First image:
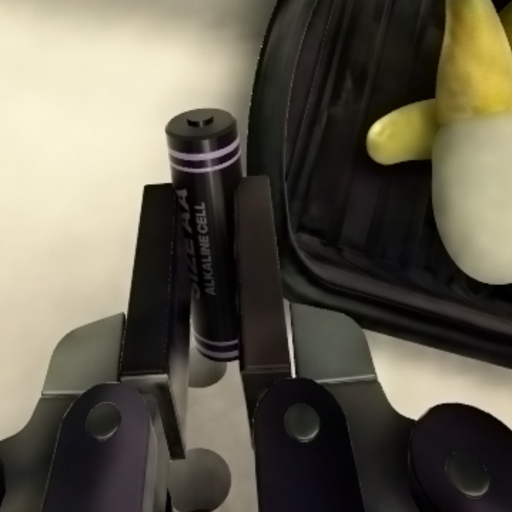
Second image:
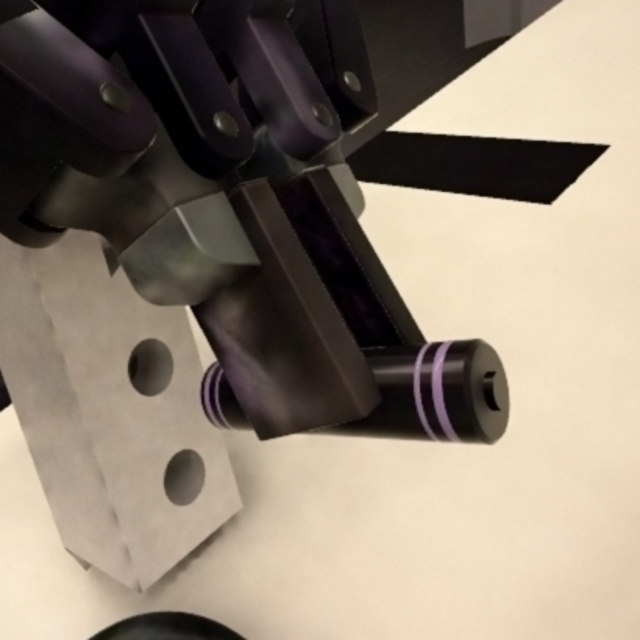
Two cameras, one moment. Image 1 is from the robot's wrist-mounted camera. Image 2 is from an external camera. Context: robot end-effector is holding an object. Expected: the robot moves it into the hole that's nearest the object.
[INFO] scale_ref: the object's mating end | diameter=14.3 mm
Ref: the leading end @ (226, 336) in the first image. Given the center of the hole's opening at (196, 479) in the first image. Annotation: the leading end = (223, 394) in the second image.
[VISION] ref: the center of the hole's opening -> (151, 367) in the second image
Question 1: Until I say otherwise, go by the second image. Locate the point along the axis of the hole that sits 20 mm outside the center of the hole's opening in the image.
(204, 371)
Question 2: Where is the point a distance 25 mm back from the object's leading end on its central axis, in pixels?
(332, 392)
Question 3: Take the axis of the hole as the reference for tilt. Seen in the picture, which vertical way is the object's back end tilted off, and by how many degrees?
Up, 5°
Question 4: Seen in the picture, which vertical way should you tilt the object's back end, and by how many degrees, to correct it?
Down, 5°
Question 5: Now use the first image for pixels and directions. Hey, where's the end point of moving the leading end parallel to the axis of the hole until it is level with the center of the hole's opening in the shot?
(235, 475)
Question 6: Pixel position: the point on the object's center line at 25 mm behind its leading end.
(213, 232)
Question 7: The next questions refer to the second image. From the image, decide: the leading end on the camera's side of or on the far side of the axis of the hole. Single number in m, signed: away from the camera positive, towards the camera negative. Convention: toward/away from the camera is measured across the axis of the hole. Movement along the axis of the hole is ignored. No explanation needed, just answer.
-0.007
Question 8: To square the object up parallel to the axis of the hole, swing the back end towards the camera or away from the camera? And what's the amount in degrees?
0°
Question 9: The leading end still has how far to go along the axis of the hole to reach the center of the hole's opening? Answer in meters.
0.033 m
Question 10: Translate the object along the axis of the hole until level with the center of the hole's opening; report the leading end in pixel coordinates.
(127, 383)
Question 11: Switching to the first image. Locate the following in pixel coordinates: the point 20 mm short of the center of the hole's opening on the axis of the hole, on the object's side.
(191, 397)
